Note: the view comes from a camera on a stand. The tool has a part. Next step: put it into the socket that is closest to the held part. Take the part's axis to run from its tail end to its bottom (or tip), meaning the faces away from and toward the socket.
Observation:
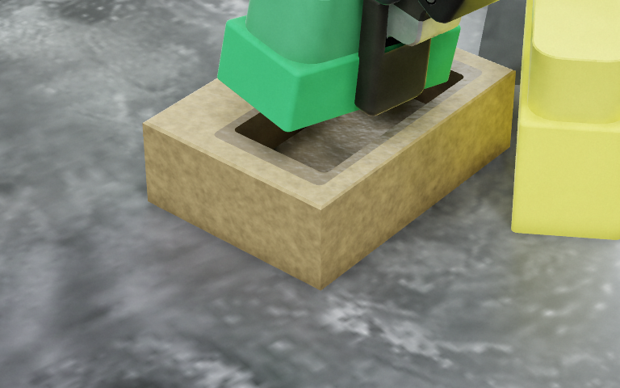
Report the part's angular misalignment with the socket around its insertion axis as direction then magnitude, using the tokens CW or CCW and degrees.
CW 9
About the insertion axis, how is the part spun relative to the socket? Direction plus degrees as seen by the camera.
CW 9°
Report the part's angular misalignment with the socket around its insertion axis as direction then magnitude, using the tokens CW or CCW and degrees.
CW 9
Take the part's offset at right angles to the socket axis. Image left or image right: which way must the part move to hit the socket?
Image right
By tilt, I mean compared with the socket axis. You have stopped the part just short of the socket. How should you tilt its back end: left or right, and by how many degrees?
Left, 10°
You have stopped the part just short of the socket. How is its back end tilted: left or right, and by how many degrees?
Right, 10°
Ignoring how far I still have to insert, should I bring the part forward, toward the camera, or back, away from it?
I should bring it back.
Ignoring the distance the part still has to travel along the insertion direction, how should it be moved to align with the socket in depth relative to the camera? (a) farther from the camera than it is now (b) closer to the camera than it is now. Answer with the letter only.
a
